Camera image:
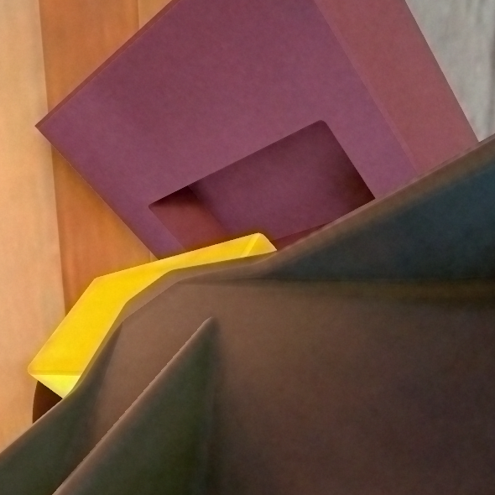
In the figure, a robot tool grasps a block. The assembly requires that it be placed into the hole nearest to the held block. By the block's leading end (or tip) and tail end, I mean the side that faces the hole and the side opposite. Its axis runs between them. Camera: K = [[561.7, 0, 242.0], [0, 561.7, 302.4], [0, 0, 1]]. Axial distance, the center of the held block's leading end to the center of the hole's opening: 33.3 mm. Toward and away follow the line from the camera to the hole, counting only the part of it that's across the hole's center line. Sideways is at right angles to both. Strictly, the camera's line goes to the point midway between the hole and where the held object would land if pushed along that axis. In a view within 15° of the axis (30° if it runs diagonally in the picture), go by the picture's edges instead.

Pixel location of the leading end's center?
(208, 302)
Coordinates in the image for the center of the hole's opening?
(259, 219)
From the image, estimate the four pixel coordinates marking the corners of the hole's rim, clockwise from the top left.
(146, 205), (323, 118), (401, 237), (218, 286)
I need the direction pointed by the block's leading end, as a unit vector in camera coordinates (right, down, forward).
[0.44, -0.77, 0.47]
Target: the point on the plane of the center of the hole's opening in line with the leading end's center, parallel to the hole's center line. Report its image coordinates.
(271, 205)
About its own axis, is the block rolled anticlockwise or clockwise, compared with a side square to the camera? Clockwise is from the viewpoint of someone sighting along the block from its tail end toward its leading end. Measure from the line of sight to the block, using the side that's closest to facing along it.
Clockwise
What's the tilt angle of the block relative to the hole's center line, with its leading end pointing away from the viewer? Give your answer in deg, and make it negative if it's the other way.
-6
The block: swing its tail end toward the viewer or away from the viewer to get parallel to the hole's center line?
Toward
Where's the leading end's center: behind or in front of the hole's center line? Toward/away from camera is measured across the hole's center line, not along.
In front
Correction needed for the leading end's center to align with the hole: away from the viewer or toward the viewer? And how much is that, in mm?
6.8 mm away
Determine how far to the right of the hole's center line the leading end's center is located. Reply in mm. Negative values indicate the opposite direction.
0.4
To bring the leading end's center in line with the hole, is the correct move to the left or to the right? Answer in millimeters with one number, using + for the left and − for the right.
0.4
